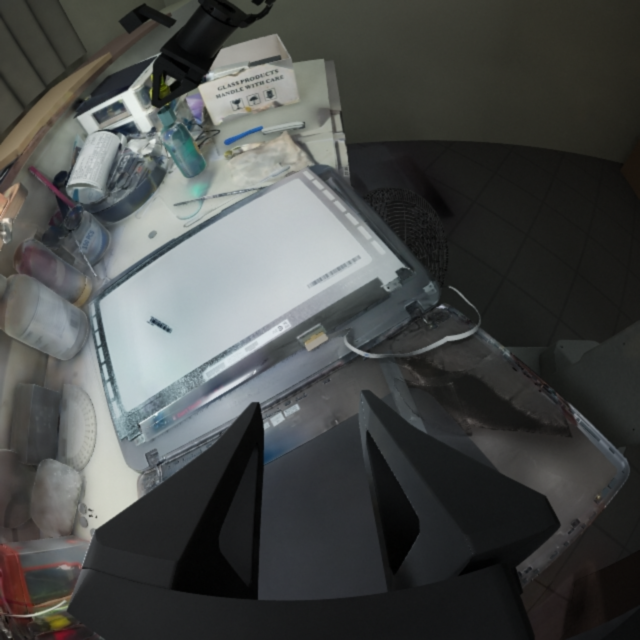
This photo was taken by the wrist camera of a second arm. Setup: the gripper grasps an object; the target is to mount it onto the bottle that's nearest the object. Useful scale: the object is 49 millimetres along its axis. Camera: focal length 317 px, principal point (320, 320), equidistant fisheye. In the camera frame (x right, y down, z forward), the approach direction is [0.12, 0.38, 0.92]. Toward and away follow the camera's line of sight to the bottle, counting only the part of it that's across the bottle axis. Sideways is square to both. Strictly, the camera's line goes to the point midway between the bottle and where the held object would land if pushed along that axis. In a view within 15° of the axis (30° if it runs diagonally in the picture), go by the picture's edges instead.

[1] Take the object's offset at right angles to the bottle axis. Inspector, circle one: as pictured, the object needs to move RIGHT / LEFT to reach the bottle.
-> Left
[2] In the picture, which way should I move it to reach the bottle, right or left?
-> left
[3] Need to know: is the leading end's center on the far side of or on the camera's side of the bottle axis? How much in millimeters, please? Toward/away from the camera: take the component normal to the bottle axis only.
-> Unclear from this view: somewhere between 6.0 mm to the camera's side and 13.0 mm to the far side. A closer look or another angle would help.
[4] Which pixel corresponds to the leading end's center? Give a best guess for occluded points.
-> (162, 102)
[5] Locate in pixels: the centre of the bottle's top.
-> (163, 110)
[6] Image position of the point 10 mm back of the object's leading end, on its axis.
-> (161, 97)
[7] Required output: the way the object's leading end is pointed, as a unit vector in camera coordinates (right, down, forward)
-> [-0.14, 0.38, 0.91]
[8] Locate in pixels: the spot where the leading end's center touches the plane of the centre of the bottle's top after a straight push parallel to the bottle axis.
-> (164, 108)
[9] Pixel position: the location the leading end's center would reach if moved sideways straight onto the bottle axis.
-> (161, 104)
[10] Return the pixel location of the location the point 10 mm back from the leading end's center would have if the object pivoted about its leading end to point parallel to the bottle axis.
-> (159, 97)
